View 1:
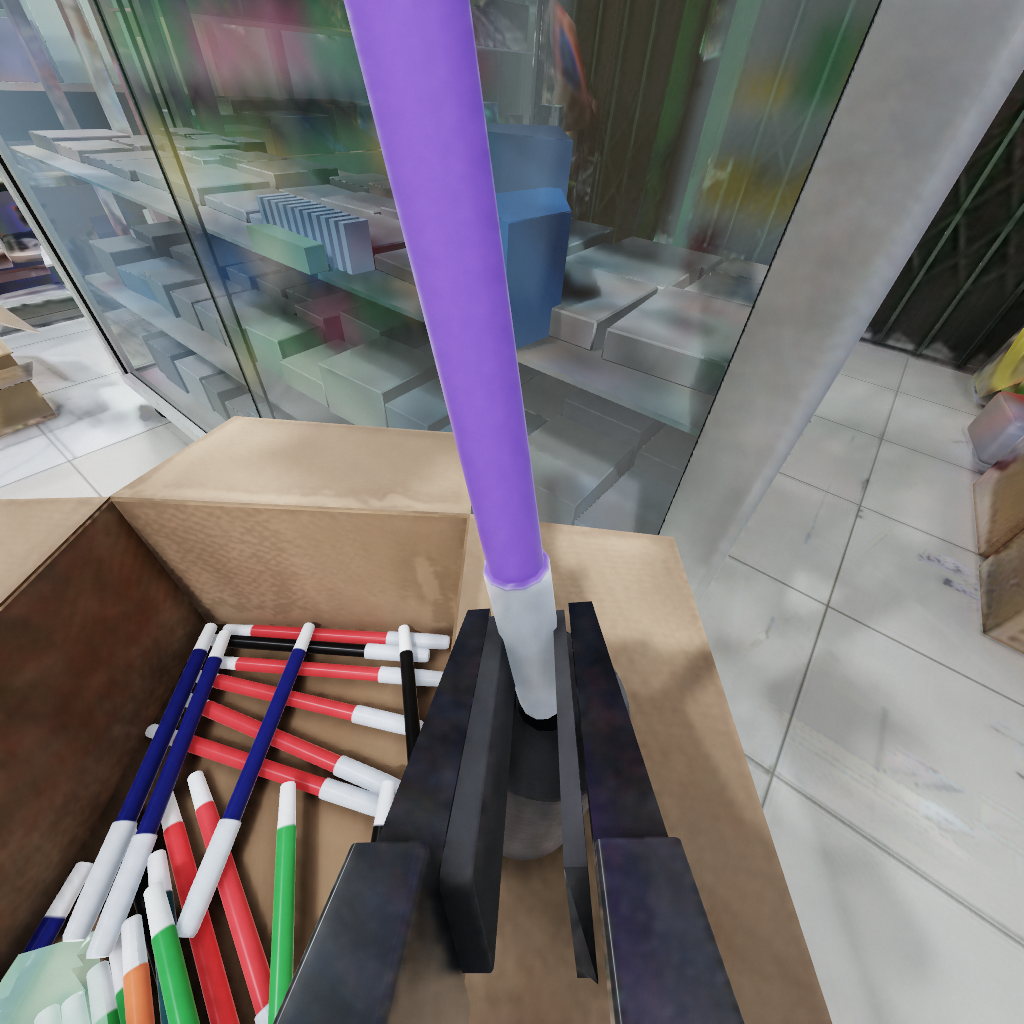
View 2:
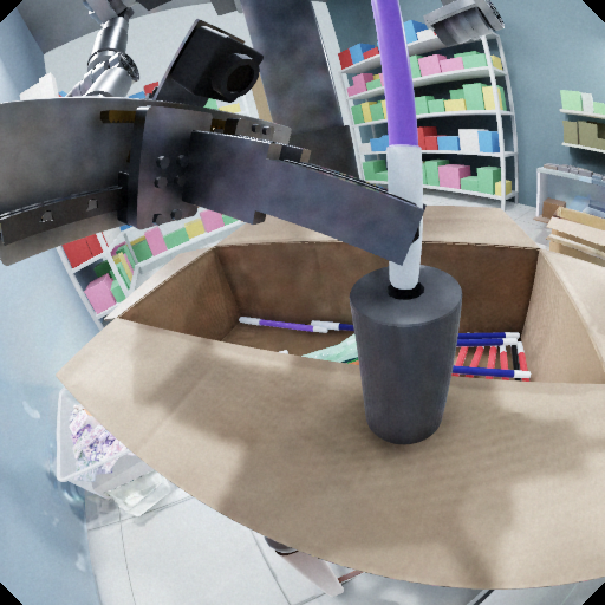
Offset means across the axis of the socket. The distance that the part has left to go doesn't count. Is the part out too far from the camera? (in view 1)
No

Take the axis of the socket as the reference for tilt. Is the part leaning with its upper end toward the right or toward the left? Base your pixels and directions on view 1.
Its upper end is leaning toward the left.

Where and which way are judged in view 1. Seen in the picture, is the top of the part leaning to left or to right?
left
